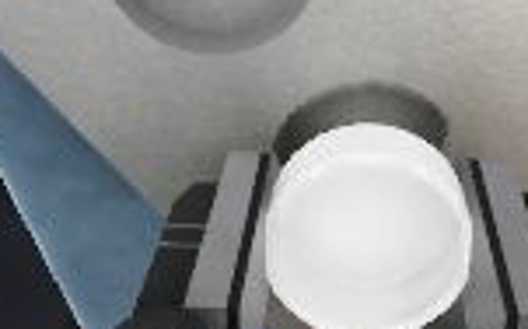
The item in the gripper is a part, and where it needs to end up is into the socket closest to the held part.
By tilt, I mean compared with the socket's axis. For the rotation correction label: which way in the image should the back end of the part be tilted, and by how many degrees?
Right, 4°
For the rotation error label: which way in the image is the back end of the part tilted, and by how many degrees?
Left, 4°
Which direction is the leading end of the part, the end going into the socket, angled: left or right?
right
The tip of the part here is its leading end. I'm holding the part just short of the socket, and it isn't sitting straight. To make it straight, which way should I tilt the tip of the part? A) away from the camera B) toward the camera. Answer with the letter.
B
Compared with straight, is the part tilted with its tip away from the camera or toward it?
It's tilted with its tip away from the camera.
